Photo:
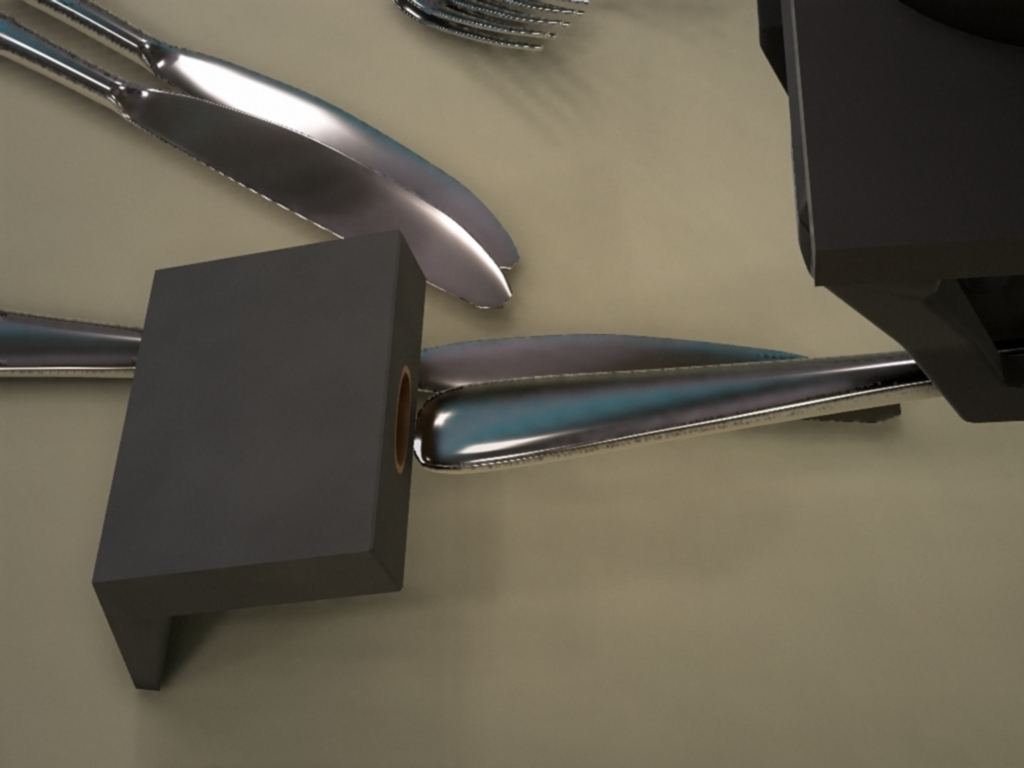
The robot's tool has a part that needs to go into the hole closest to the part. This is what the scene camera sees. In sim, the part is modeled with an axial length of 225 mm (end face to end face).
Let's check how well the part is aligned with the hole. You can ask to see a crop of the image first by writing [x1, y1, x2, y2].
[280, 150, 760, 630]
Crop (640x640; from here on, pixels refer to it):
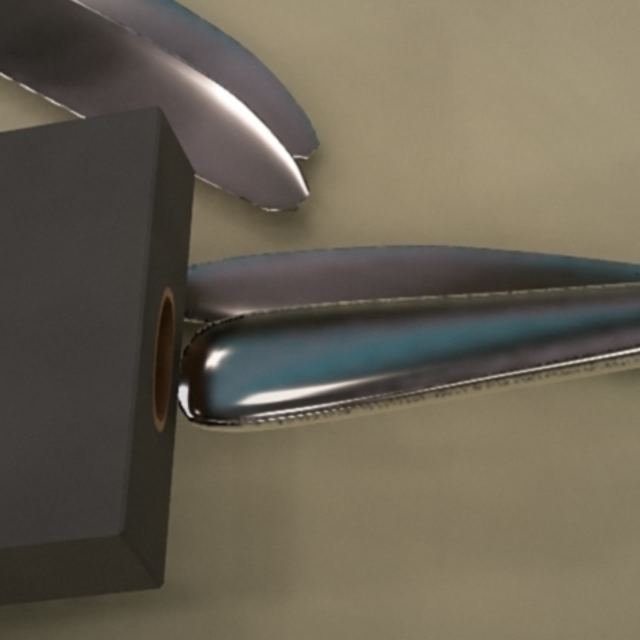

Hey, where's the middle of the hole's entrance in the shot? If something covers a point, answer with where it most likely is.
[164, 357]

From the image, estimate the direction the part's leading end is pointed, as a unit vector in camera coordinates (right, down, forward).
[-0.96, 0.12, 0.25]

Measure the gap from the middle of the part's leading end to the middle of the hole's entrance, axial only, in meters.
0.0009 m

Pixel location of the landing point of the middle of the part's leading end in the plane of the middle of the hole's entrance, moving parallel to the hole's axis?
[175, 379]

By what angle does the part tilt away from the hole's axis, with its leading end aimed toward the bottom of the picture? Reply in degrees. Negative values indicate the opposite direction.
-1

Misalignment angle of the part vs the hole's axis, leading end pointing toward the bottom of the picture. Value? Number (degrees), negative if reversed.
-1

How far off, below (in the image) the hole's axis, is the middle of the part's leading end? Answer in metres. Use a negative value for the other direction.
0.0030

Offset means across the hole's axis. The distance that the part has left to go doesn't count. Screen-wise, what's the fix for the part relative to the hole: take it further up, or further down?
Take it further up on the screen.

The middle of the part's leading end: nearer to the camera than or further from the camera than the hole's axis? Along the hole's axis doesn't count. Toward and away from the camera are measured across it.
Further

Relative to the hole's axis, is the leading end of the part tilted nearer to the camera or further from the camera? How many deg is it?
0 degrees

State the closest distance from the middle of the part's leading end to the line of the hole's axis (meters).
0.0045 m
